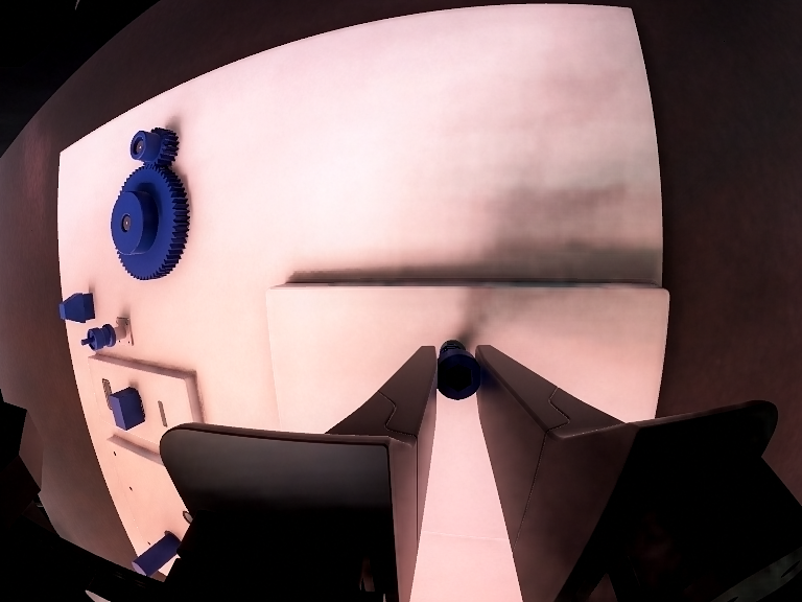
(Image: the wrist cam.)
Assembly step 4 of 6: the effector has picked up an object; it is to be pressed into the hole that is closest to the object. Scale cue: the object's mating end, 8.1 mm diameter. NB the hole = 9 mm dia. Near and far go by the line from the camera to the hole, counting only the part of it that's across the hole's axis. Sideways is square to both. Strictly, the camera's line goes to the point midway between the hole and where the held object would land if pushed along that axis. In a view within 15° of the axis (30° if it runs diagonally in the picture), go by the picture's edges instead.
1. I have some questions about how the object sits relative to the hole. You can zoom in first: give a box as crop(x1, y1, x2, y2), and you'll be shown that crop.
crop(380, 320, 490, 430)
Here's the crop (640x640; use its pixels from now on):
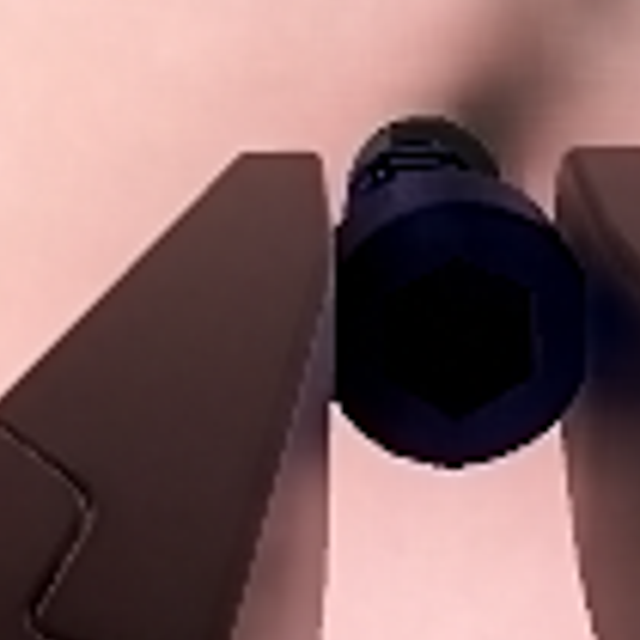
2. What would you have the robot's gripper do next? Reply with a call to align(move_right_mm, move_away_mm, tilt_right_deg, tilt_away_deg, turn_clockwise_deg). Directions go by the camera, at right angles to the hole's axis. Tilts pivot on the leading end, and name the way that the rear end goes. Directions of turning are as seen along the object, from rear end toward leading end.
align(0.1, -0.1, -9, 10, 0)
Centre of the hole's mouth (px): (424, 192)
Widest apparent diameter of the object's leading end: 143 px
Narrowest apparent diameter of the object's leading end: 136 px
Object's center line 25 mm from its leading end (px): (451, 317)
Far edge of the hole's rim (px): (389, 256)
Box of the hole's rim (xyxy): [351, 118, 499, 265]
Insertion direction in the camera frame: [0.28, -0.14, 0.95]
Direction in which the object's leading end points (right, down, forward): [0.06, -0.06, 1.00]
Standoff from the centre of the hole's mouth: 3.4 mm
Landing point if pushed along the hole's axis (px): (422, 193)
